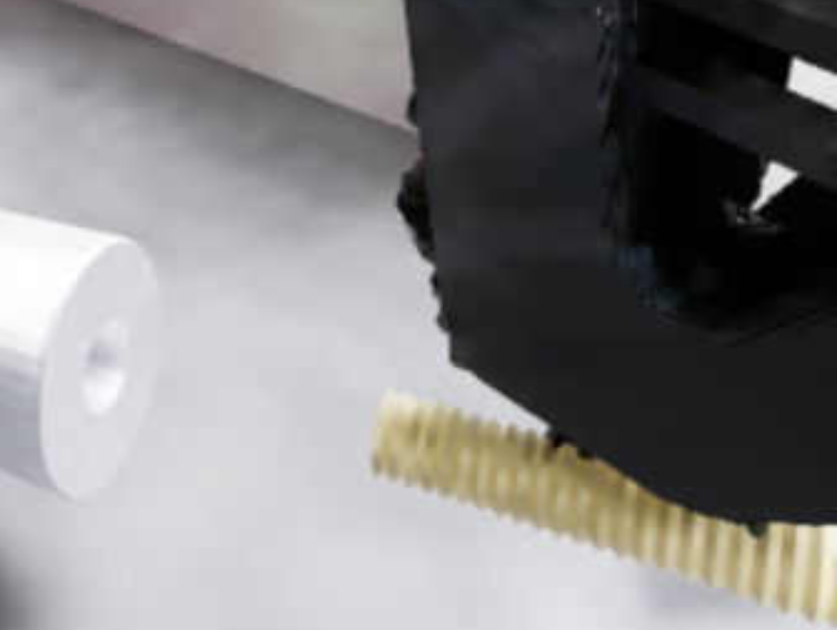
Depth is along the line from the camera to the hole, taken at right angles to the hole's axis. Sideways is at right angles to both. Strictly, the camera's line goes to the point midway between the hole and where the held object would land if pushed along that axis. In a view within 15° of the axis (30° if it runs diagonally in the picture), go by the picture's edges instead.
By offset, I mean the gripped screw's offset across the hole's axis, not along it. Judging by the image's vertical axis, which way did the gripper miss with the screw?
Up
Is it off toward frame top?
Yes
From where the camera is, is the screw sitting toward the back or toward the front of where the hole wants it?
front
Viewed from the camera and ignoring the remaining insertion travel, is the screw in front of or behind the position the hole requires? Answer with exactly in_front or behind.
in_front
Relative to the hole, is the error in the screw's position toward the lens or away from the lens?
Toward the lens
